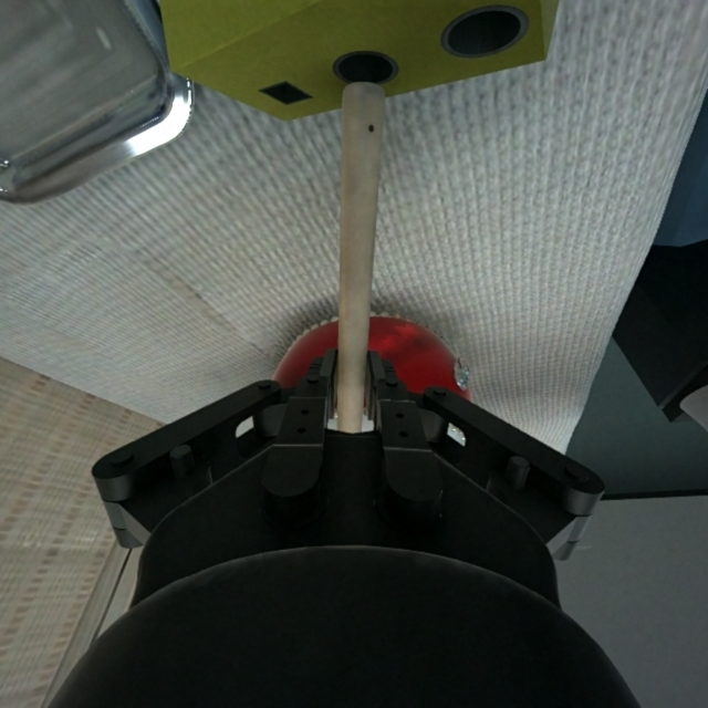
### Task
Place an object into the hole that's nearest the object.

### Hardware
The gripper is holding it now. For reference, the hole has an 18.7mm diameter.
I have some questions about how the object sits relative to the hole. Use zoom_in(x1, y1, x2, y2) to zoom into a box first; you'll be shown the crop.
zoom_in(230, 20, 500, 290)
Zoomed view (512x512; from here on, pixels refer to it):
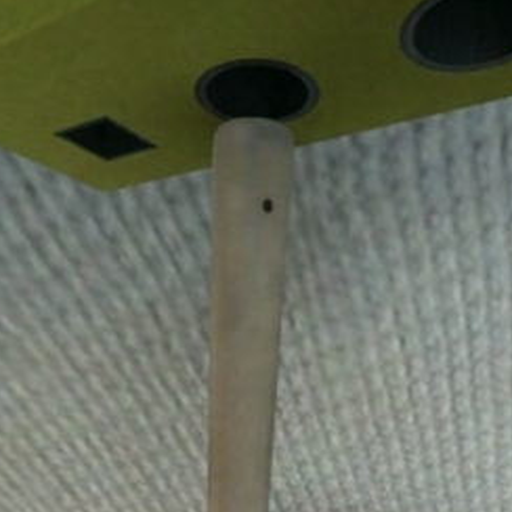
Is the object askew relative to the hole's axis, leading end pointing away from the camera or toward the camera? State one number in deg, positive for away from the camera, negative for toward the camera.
-6
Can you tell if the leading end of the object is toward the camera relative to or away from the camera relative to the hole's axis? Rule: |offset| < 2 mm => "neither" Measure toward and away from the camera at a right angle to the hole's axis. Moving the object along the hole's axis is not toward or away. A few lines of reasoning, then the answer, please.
Leading end at (254, 127), hole at (257, 95)
Gap along the axis ≈ 2.9 mm
Pushed straight in, it lands at (255, 107)
Its miss has a component of 12.0 px away from the camera
Scale that way ≈ 2.83 px/mm
Offset = 12.0 / 2.83 = 4.2 mm
Final answer: away
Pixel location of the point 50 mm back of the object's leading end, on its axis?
(242, 410)
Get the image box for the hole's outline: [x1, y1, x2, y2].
[205, 65, 309, 120]
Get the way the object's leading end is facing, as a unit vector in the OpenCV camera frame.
[0.04, -0.88, -0.48]
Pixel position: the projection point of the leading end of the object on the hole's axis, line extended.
(256, 116)
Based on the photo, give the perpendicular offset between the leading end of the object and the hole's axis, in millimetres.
4.2 mm
